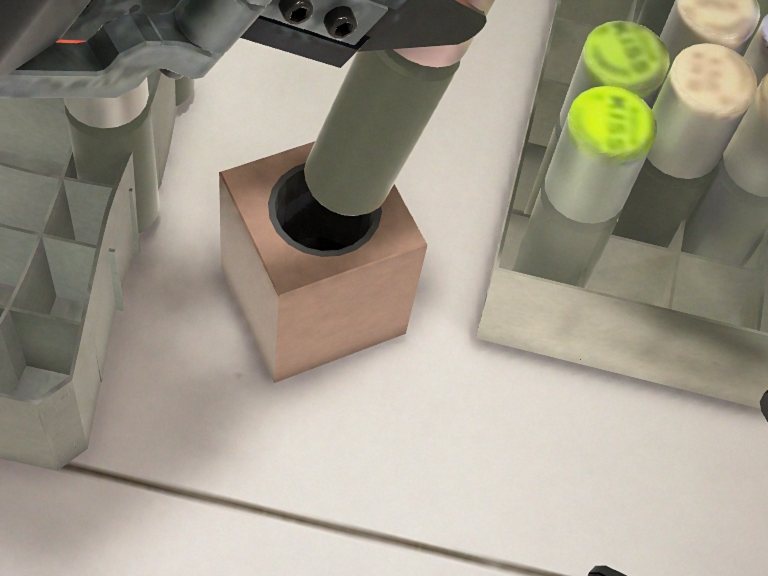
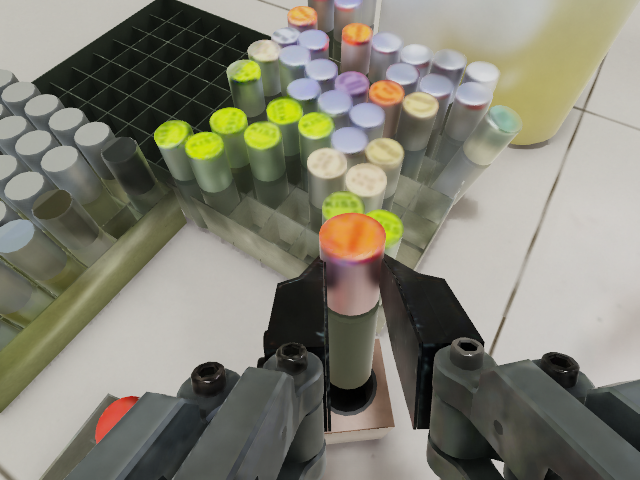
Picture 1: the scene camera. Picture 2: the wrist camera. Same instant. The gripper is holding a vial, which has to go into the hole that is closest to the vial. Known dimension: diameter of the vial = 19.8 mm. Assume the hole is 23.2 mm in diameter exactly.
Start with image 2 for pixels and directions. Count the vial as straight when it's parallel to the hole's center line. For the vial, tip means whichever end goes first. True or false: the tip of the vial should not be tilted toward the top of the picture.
False
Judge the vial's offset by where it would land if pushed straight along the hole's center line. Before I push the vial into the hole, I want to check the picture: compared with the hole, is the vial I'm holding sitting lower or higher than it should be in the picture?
higher
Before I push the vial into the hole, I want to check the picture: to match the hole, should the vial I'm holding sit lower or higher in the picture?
lower
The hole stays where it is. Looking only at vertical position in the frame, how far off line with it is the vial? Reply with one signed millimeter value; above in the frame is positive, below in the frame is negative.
+3.9 mm
